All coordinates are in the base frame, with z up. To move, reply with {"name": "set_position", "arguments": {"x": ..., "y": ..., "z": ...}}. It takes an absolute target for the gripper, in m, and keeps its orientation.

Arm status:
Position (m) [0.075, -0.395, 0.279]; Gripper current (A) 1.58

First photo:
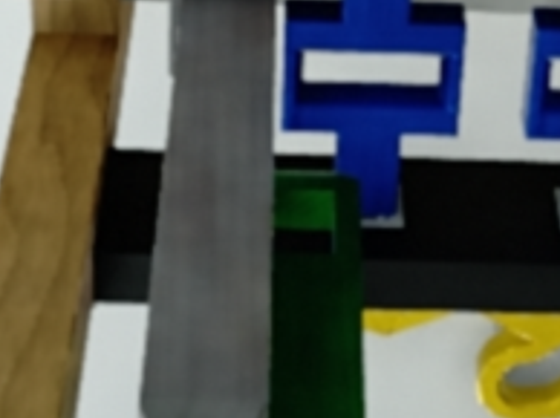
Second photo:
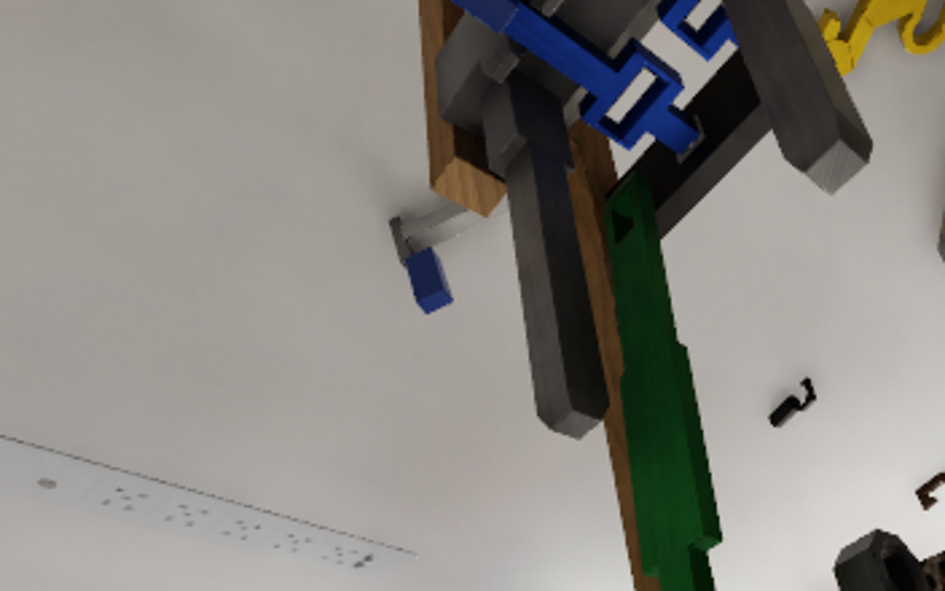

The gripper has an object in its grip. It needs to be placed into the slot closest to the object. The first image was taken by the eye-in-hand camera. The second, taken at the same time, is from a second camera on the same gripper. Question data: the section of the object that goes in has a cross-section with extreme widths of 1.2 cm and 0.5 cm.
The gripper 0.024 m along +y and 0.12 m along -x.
{"name": "set_position", "arguments": {"x": -0.045, "y": -0.371, "z": 0.279}}
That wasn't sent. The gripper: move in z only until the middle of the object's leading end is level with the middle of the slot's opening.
{"name": "set_position", "arguments": {"x": 0.075, "y": -0.395, "z": 0.257}}
